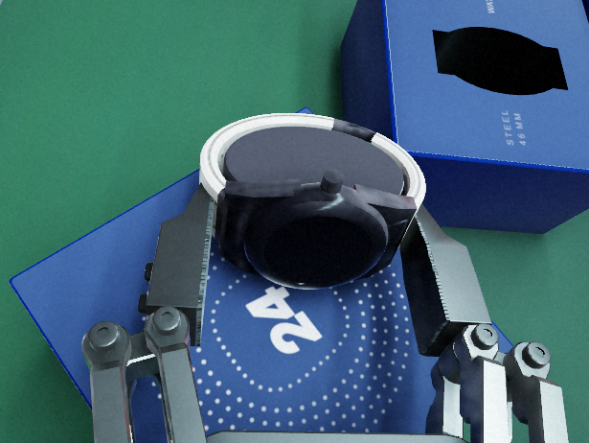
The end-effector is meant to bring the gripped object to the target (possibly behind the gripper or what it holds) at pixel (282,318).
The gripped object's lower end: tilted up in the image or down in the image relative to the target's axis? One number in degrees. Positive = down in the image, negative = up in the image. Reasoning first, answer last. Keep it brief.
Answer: Lower end at [303, 282]
30 mm back along its center line: [321, 222]
If it were straight, that would be at [323, 254]
The difference has a component of 33.9 px up in the image
At about 3.27 px/mm, that's 33.9 / 3.27 = 10.4 mm
Its top leans asin(10.4 / 30) = 20° that way, so its lower end points down in the image
So: 20
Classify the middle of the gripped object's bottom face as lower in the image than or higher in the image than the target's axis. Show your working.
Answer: Lower end at [303, 282], target at [282, 318]
Gap along the axis ≈ 8.6 mm
Pushed straight on, it lands at [298, 288]
Its miss has a component of 31.0 px up in the image
Scale that way ≈ 2.87 px/mm
Offset = 31.0 / 2.87 = 10.8 mm
So: Higher
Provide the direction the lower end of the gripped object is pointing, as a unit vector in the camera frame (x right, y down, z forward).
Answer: [-0.18, 0.68, 0.71]
